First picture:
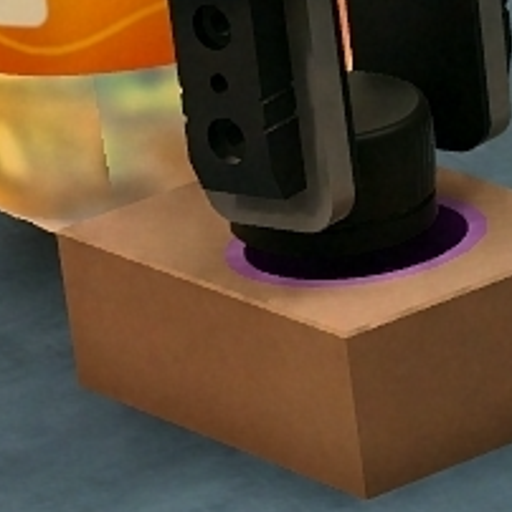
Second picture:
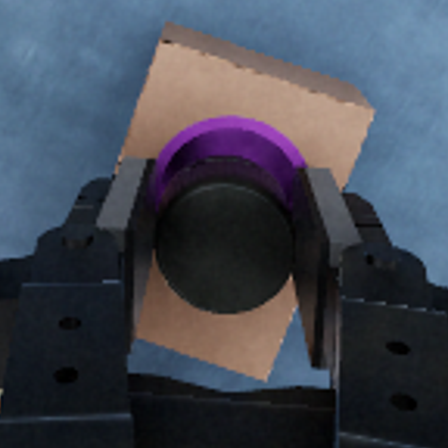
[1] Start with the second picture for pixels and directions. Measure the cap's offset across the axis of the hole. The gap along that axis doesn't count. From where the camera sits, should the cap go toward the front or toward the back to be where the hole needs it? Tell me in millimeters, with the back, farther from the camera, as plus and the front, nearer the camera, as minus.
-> -4.3 mm

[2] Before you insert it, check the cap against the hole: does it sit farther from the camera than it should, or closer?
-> Farther

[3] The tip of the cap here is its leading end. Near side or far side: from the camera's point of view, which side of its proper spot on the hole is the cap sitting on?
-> Far side

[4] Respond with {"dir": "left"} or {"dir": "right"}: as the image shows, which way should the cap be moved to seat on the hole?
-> {"dir": "right"}

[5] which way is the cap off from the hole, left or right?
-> left

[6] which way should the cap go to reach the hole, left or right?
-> right

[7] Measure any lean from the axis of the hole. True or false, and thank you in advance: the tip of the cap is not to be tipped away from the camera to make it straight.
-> True
